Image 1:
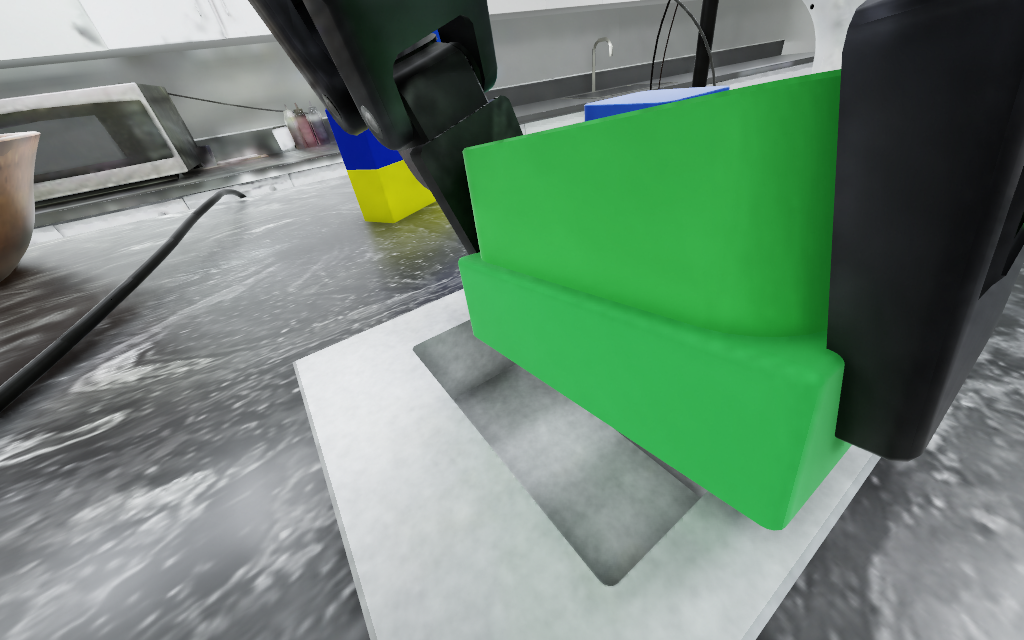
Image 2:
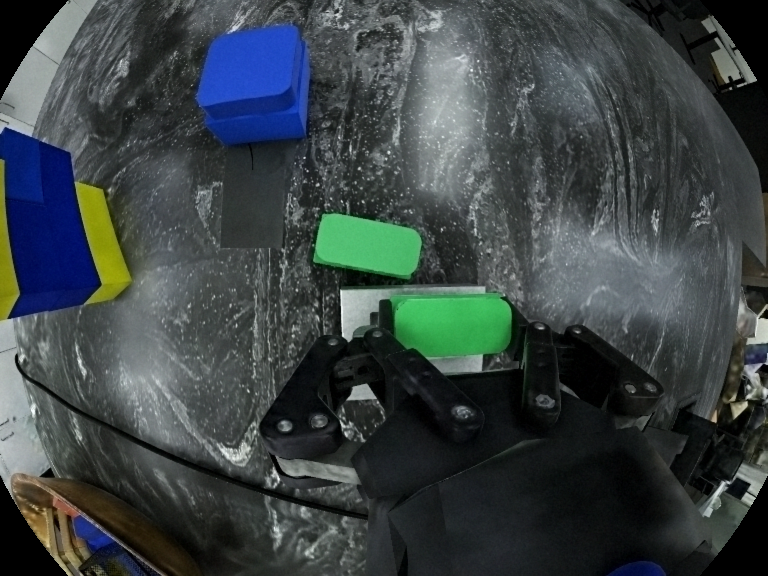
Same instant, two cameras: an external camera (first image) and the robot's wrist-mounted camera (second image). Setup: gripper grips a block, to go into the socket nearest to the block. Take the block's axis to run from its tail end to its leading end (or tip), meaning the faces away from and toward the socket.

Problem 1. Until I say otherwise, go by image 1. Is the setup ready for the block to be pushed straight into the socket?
No. Tilt the block's tail end 2° right and 10° toward the camera, pivoting on its leading end. Shift the block 15 mm left. Then slide it straight in.
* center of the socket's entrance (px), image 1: (544, 384)
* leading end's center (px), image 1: (625, 358)
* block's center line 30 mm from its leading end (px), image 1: (623, 185)
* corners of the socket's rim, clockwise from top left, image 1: (410, 347), (517, 296), (754, 442), (608, 592)
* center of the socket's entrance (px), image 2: (421, 335)
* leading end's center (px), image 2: (441, 319)
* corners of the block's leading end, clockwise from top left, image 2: (389, 295), (490, 293), (489, 342), (390, 346)
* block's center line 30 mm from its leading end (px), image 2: (452, 325)
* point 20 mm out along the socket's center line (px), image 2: (430, 344)
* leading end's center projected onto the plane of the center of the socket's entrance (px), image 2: (438, 317)
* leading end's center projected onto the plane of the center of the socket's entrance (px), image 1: (623, 386)
